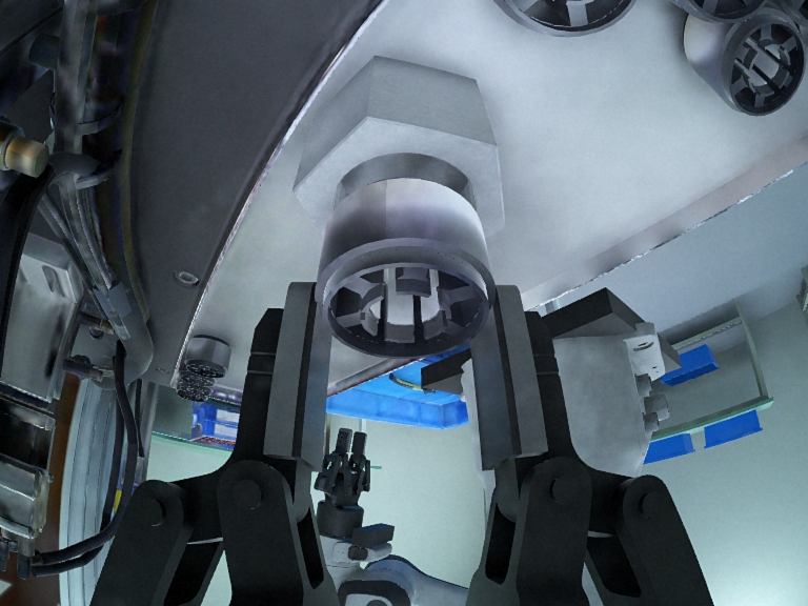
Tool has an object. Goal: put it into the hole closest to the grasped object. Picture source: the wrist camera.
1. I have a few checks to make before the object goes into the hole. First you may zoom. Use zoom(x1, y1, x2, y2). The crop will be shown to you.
zoom(200, 60, 570, 430)
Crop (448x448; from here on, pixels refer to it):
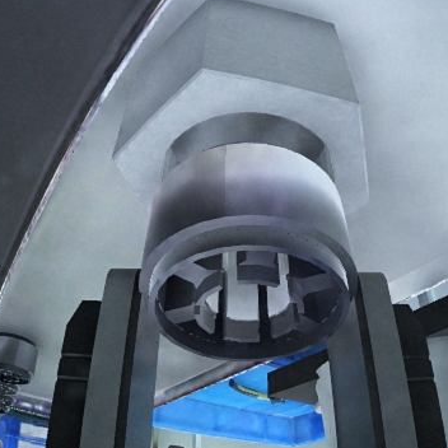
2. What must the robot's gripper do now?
Swing the object's tail end 8° away from the viewer, pivoting on its leading end. Shift the object 4 mm away from the viewer. Then guide it straight in.
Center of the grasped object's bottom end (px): (246, 210)
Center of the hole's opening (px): (247, 180)
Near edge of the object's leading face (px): (245, 140)
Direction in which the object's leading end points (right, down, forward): [-0.02, -0.80, 0.60]
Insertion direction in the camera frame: [0.00, -0.88, 0.48]
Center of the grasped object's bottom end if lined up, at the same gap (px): (248, 223)
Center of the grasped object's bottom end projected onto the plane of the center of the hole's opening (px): (246, 167)
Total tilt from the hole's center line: 8°
